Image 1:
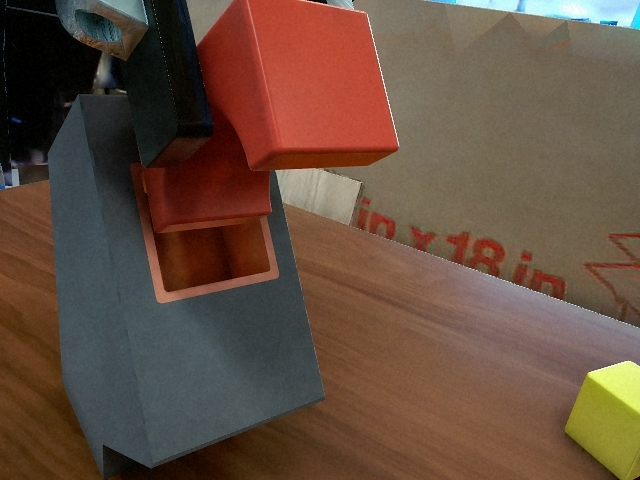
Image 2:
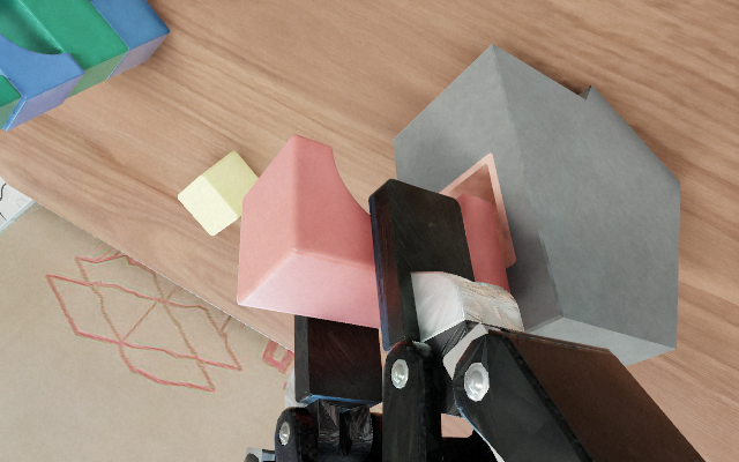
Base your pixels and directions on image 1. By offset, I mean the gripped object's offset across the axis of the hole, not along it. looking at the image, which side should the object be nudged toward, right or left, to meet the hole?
right

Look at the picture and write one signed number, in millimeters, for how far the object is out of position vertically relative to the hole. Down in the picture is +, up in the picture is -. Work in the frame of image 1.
-12 mm

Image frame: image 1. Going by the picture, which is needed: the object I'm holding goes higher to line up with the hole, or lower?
lower

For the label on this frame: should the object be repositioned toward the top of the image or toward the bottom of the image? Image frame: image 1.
Bottom

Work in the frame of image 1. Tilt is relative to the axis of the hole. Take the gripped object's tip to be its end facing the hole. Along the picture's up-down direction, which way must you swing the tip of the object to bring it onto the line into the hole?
Upward

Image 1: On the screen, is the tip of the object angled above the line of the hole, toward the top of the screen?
No
